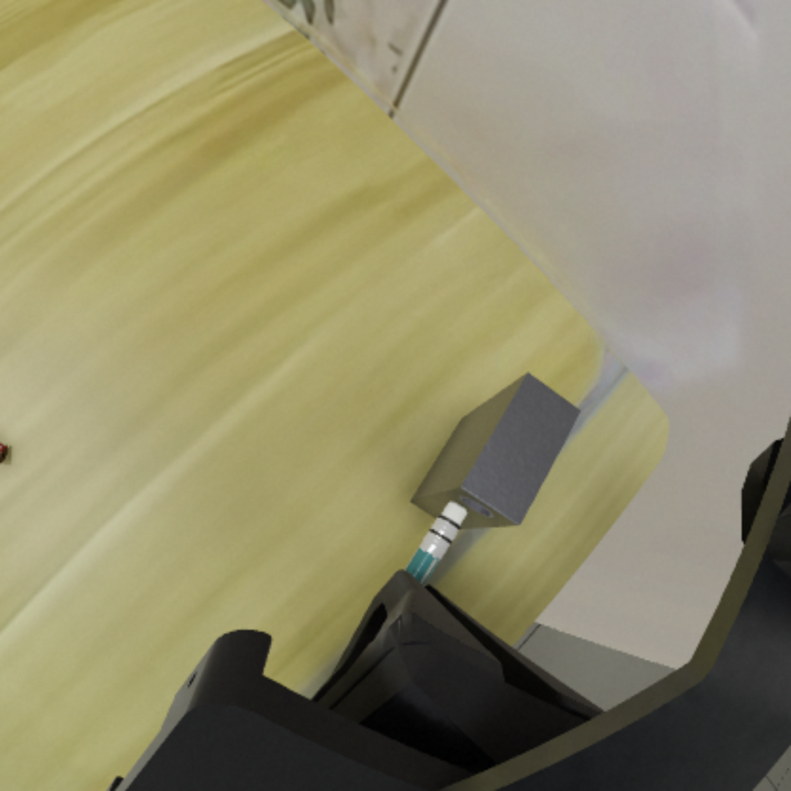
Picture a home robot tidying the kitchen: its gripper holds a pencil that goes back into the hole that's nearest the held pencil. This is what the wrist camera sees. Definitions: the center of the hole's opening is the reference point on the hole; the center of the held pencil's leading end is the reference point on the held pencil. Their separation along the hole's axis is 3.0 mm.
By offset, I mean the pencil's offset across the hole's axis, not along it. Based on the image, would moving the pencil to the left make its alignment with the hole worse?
Yes
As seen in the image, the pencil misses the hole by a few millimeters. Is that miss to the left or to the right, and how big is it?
To the left, 4.6 mm
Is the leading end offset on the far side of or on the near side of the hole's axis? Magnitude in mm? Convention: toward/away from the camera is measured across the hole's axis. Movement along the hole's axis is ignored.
Unclear from this view: probably between 9.0 mm to the near side and 3.0 mm to the far side. A closer look or another angle would help.
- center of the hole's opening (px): (475, 506)
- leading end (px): (458, 506)
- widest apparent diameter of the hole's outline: 33 px
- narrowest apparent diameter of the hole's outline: 7 px
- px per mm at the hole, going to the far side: 0.7
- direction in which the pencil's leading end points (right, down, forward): [0.53, -0.81, 0.26]
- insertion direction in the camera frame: [0.52, -0.80, 0.30]
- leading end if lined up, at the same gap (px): (471, 514)
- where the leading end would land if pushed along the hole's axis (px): (463, 498)
